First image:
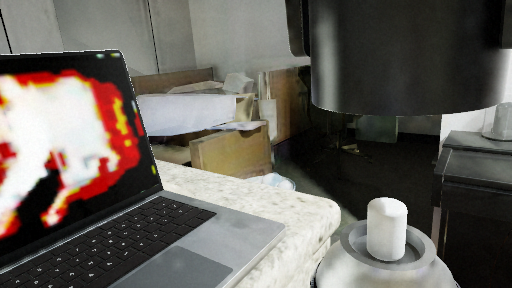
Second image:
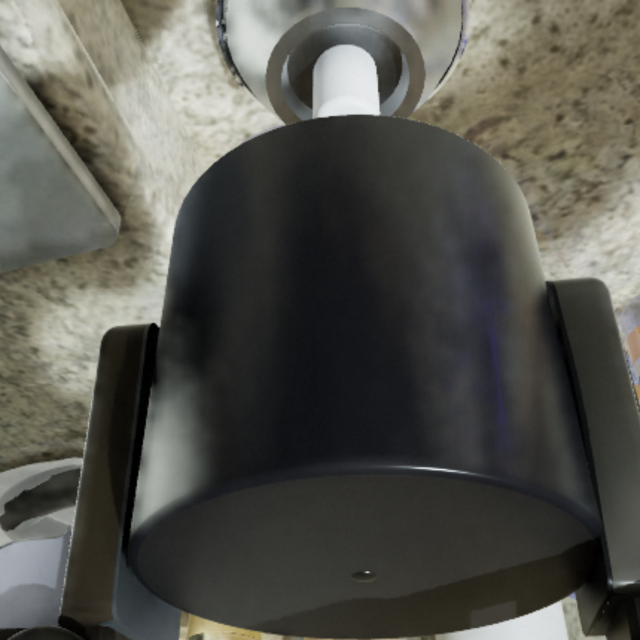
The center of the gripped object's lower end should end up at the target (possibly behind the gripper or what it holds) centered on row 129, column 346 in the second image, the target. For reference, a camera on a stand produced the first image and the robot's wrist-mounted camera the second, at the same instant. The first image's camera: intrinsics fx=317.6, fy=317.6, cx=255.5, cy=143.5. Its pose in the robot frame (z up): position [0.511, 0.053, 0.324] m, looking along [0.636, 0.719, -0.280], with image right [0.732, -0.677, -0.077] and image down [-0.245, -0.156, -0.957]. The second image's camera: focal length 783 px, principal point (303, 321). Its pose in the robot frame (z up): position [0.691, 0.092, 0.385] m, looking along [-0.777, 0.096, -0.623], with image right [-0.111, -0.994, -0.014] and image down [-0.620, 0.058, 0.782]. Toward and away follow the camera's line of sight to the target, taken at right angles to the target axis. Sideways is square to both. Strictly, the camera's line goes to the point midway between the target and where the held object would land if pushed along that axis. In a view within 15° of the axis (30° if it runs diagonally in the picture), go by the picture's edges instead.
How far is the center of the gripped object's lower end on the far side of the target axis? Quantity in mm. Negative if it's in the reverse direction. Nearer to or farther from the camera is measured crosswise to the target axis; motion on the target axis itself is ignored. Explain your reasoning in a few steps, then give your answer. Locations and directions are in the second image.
The second image: leading end at (350, 256), target at (346, 129)
The first image: leading end at (397, 97), target at (386, 204)
Let g be the gap along the axis, d the offset away from the second image's camera, and s the offset to the right in the second image
s ≈ 0.1 mm
In the second image it looks 18.1 mm out along the axis: 0.61 g + 0.79 d = 18.1
In the first image it looks 32.2 mm out along the axis: 0.89 g - 0.4 d - 0.21 s = 32.2
Solving: g = 34.5 mm, d = -3.7 mm
Answer: -3.7
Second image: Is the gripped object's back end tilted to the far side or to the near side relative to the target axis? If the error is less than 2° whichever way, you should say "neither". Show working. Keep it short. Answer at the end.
Leading end at (350, 256)
30 mm back along its center line: (357, 439)
If it were straight, that would be at (356, 437)
The difference has a component of 3.0 px to the far side
At about 4.14 px/mm, that's 3.0 / 4.14 = 0.7 mm
Its back end leans asin(0.7 / 30) = 1° that way, so its leading end points to the near side
Answer: neither
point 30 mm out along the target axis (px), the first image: (390, 113)
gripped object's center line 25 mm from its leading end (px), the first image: (401, 8)
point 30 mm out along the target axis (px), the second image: (350, 252)
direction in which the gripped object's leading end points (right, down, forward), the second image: [0.01, -0.80, 0.60]
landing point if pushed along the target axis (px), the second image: (346, 111)
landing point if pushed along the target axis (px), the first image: (392, 200)
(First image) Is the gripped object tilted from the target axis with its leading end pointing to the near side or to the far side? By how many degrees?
far side, 1°
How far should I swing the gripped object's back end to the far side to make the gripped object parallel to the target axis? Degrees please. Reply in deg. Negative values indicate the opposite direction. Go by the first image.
1
